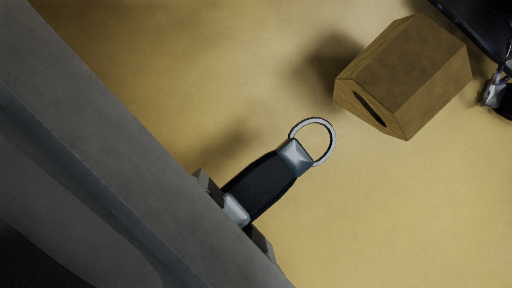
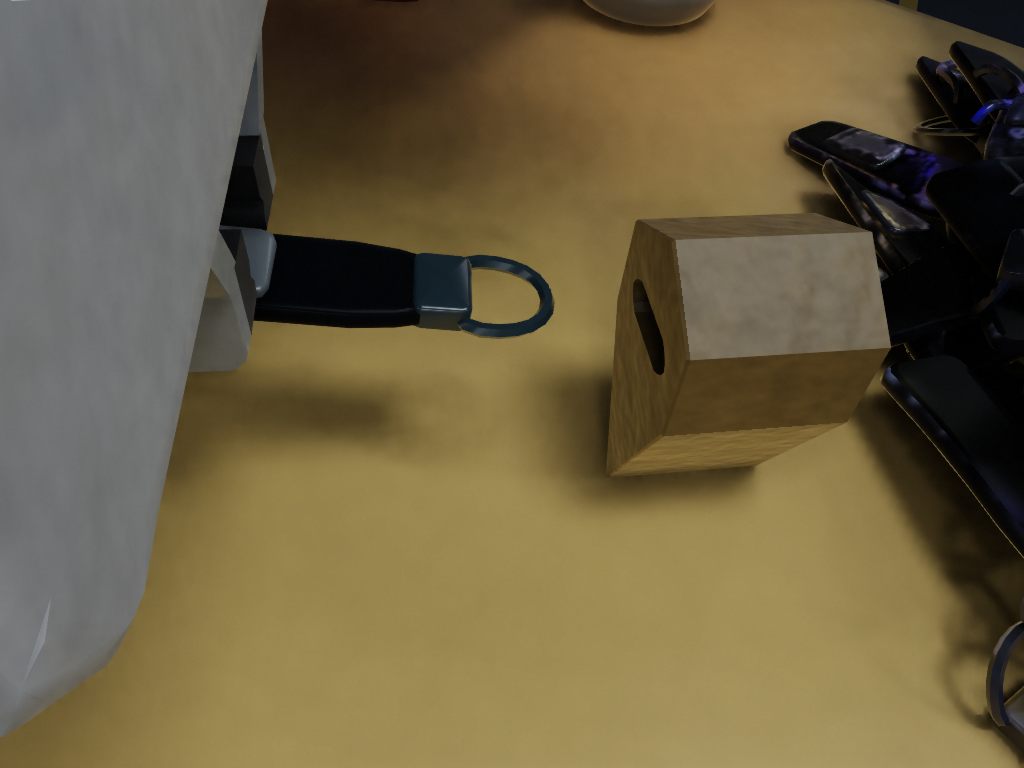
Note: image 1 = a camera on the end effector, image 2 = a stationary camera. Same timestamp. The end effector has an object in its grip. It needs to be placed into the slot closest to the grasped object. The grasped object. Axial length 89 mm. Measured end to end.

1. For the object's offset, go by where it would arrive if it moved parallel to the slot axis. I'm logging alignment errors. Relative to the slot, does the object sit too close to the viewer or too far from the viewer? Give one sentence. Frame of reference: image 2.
It sits too far from the viewer.
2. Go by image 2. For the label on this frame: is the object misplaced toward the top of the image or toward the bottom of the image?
Top
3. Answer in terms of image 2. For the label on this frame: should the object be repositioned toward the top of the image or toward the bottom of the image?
Bottom
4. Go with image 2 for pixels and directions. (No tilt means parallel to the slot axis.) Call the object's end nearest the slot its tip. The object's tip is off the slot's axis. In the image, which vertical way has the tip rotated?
Down
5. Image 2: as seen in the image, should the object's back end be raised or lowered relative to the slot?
it should be lowered.
